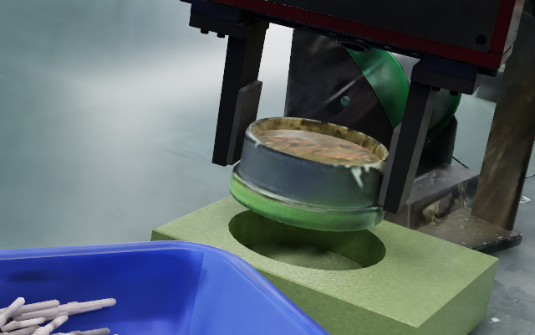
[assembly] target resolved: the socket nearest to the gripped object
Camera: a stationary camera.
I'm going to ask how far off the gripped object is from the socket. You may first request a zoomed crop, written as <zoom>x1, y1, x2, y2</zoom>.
<zoom>230, 50, 510, 330</zoom>
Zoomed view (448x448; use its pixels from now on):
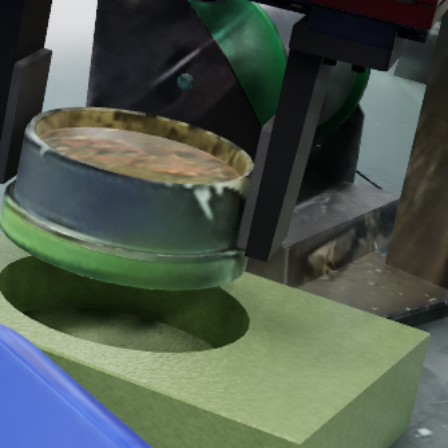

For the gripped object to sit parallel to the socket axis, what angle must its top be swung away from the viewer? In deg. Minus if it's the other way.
0

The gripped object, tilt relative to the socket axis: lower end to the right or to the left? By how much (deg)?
Left, 1°

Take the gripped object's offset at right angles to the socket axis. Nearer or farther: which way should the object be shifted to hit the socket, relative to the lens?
Nearer

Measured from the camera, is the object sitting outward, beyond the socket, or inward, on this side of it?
Outward

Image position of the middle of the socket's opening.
[123, 299]

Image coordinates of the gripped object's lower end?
[121, 243]

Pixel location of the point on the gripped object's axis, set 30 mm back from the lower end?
[140, 147]

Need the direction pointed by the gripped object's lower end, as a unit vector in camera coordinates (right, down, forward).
[-0.17, 0.93, 0.31]

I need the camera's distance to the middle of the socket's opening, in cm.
56.8 cm

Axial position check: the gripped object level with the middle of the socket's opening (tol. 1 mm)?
No

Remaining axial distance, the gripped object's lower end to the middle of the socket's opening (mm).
14 mm

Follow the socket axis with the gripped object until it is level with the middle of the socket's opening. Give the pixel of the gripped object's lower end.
[114, 287]

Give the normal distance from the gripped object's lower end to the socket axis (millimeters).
9 mm
